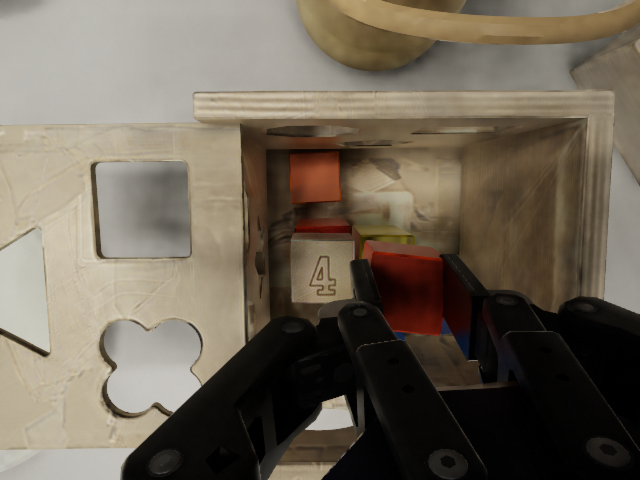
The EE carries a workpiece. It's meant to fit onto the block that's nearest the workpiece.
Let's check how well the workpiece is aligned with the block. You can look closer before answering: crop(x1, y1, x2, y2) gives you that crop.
crop(330, 220, 460, 350)
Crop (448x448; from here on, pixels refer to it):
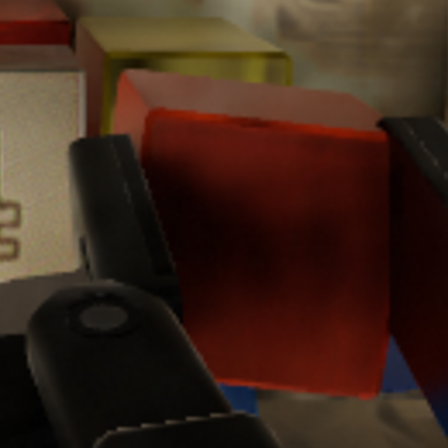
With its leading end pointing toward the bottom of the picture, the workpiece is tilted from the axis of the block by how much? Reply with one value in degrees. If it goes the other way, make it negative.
-2
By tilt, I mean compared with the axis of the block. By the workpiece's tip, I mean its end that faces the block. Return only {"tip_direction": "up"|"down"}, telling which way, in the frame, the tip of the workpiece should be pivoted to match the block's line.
{"tip_direction": "down"}
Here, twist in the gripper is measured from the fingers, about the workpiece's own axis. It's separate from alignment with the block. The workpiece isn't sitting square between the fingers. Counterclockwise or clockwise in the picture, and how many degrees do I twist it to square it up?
Counterclockwise, 10°
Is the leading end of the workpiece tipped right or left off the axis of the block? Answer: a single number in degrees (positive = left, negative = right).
0
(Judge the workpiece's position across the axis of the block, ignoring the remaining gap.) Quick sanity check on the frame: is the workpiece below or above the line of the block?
Above
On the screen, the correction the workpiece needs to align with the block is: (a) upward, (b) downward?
(b) downward
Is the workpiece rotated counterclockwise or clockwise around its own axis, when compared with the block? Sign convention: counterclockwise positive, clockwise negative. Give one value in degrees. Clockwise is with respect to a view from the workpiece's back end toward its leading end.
-6
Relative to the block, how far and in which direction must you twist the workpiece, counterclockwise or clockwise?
Twist it 6° counterclockwise.
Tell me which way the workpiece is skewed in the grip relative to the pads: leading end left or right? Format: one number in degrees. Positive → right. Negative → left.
0
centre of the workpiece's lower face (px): [222, 195]
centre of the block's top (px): [196, 145]
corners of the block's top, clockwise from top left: [103, 50], [295, 52], [287, 240], [99, 238]
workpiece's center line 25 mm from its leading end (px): [261, 253]
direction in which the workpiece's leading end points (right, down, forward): [-0.01, -0.16, 0.99]
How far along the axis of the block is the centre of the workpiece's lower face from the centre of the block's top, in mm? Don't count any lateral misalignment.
Can't tell exactly from nearly end-on: probably 24 to 49 mm. A look from the side would help.
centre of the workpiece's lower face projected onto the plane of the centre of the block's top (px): [172, 135]
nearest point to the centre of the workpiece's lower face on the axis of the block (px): [251, 208]
